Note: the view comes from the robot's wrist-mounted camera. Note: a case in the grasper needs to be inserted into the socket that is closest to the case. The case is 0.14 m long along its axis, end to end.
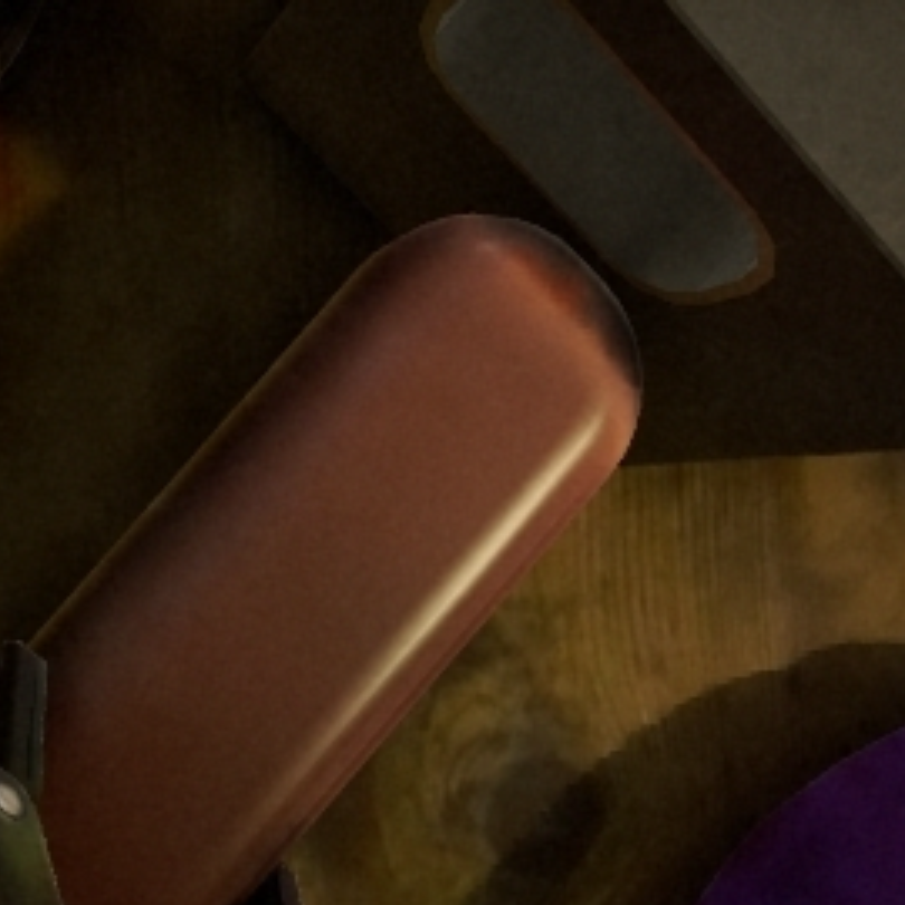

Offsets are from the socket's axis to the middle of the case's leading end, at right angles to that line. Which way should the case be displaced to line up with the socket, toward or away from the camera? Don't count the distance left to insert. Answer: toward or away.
toward

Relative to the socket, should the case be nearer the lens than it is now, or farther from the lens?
Nearer

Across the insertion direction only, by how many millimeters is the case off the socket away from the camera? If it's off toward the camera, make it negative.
+24.8 mm
